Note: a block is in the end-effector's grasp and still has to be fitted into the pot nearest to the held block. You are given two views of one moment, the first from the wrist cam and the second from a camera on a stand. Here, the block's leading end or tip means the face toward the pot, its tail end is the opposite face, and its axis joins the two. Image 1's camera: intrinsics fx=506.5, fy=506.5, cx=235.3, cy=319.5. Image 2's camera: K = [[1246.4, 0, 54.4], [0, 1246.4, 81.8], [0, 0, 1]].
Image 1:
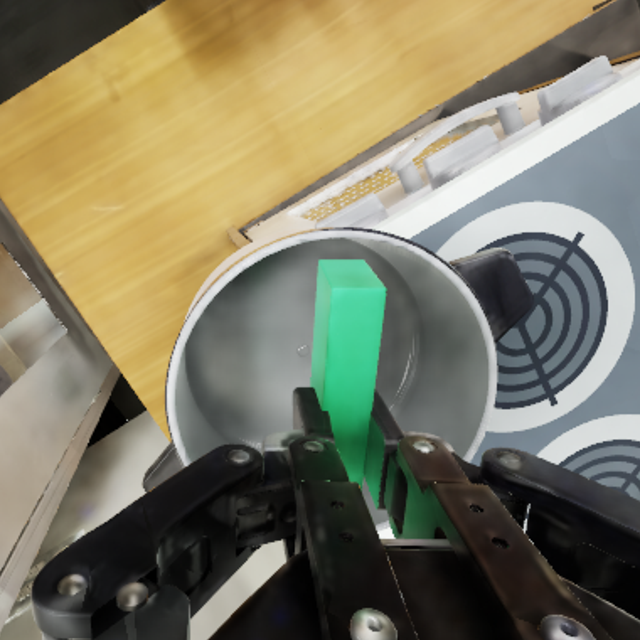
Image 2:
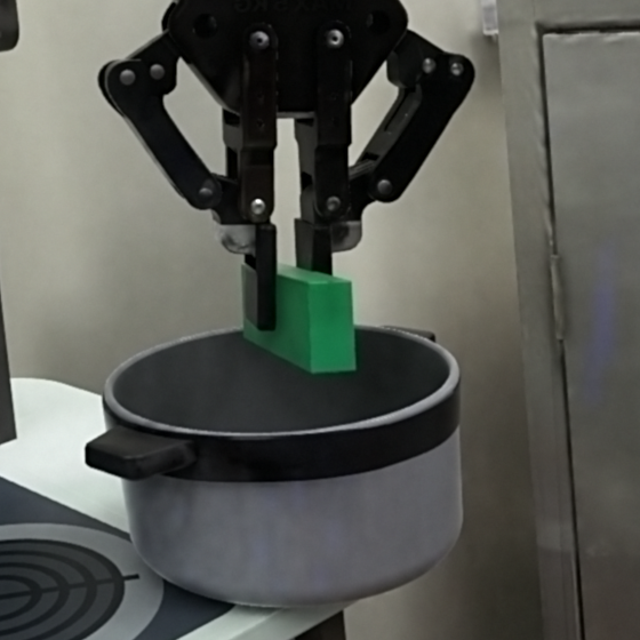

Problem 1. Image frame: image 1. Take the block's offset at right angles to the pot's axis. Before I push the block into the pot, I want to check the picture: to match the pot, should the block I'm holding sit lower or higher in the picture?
lower

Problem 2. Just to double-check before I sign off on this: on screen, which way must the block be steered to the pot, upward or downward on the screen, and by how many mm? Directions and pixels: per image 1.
Downward, 9.2 mm

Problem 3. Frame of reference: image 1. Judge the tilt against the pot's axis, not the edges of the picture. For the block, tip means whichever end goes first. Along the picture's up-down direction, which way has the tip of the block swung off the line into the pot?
Upward

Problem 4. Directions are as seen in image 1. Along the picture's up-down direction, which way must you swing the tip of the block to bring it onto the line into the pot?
Downward

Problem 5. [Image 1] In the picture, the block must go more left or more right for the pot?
More right

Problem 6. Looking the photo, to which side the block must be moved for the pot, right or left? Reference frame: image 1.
Right

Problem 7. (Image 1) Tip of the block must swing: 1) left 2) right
1

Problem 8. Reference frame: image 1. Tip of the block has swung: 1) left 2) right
2
